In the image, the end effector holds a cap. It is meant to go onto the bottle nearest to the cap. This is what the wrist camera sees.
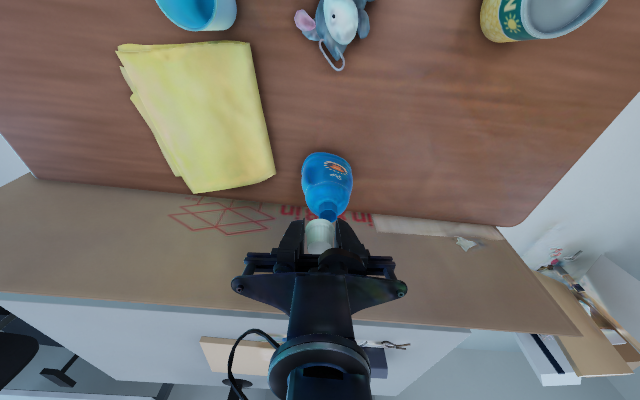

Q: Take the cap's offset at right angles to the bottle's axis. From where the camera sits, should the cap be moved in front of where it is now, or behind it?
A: behind

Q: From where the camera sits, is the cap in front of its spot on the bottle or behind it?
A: in front

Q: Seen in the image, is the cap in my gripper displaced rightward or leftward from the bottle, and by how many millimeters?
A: Leftward, 7.8 mm

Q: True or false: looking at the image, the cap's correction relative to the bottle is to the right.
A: True
